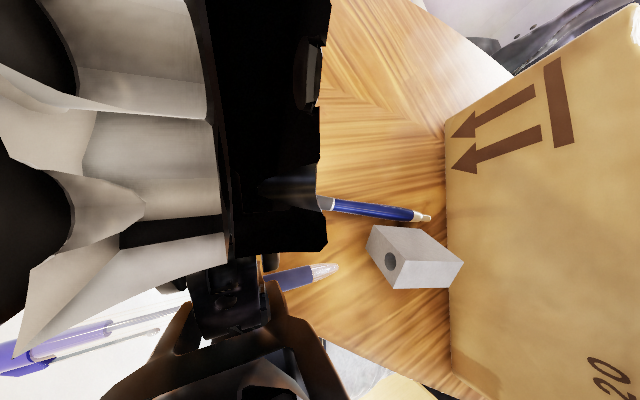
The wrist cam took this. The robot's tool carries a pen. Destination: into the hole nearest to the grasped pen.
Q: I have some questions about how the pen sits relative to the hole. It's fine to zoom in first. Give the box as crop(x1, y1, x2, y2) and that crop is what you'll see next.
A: crop(250, 200, 410, 360)
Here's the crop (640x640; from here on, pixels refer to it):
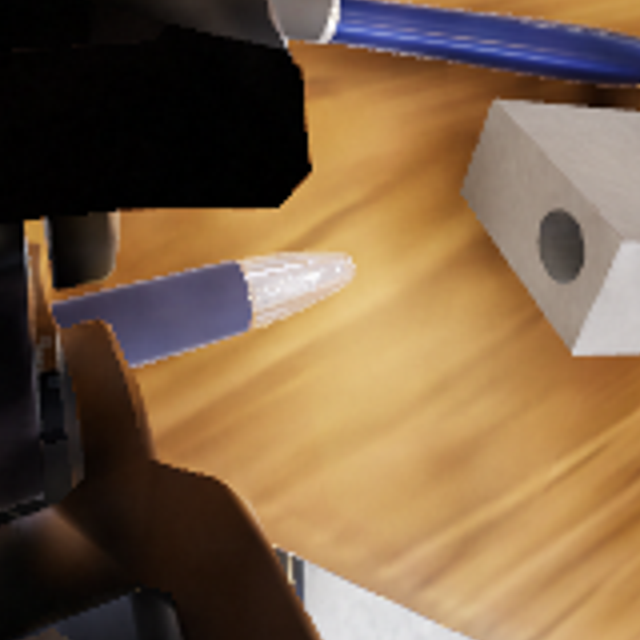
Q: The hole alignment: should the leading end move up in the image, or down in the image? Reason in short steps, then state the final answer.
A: Leading end at x=348, y=266, hole at x=560, y=245
Gap along the axis ≈ 31.5 mm
Pushed straight in, it lands at x=526, y=269
Its miss has a component of 24.1 px down in the image
Scale that way ≈ 6.68 px/mm
Offset = 24.1 / 6.68 = 3.6 mm
Final answer: up
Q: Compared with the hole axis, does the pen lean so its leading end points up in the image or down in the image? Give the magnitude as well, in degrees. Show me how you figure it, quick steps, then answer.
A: Leading end at x=348, y=266
30 mm back along its center line: x=154, y=318
If it were straight, that would be at x=150, y=263
The difference has a component of 54.0 px down in the image
At about 7.76 px/mm, that's 54.0 / 7.76 = 7.0 mm
Its back end leans asin(7.0 / 30) = 13° that way, so its leading end points up in the image
Final answer: up, 13°
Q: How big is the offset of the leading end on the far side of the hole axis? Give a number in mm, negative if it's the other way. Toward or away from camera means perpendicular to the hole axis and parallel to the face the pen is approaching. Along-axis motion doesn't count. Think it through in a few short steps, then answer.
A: Leading end at x=348, y=266, hole at x=560, y=245
Gap along the axis ≈ 31.5 mm
Pushed straight in, it lands at x=526, y=269
Its miss has a component of 35.6 px away from the camera
Scale that way ≈ 3.92 px/mm
Offset = 35.6 / 3.92 = 9.1 mm
Final answer: 9.1
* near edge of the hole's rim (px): x=584, y=245
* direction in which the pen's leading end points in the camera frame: [0.92, -0.10, 0.38]
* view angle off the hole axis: 53°
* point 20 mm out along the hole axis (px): x=444, y=242
